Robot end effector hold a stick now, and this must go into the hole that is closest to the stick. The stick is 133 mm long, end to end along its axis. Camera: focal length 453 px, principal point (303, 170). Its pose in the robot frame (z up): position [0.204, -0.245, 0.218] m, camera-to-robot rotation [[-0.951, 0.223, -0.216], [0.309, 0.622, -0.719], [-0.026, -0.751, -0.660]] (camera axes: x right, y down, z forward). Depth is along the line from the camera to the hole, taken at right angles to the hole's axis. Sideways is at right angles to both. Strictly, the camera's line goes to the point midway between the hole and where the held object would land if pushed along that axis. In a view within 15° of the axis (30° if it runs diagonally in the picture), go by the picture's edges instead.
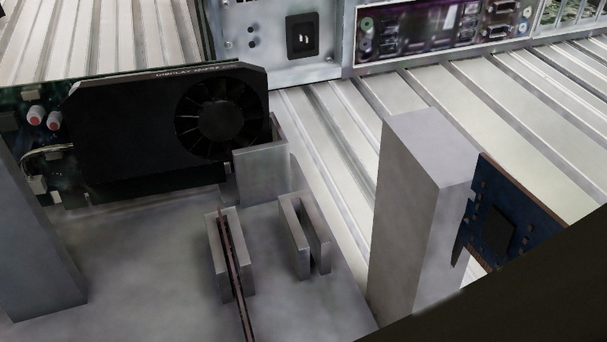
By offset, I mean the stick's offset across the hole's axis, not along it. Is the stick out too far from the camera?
No
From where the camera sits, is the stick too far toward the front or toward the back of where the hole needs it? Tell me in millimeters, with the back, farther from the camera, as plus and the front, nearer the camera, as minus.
-20.5 mm
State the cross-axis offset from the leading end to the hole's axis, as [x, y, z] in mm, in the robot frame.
[-5.1, 0.0, -21.6]
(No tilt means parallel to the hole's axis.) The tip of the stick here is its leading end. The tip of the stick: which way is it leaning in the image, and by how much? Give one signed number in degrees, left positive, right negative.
3°
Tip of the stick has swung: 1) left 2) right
1
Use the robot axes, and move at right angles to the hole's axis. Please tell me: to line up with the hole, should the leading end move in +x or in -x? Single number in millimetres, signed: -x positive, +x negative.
5.1
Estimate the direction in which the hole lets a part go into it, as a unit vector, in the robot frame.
[0.00, -1.00, 0.00]
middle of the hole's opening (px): (461, 237)
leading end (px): (469, 199)
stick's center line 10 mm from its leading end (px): (495, 225)
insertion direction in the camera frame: [-0.31, -0.62, 0.72]
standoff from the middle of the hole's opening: 4.1 mm
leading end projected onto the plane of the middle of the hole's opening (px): (460, 188)
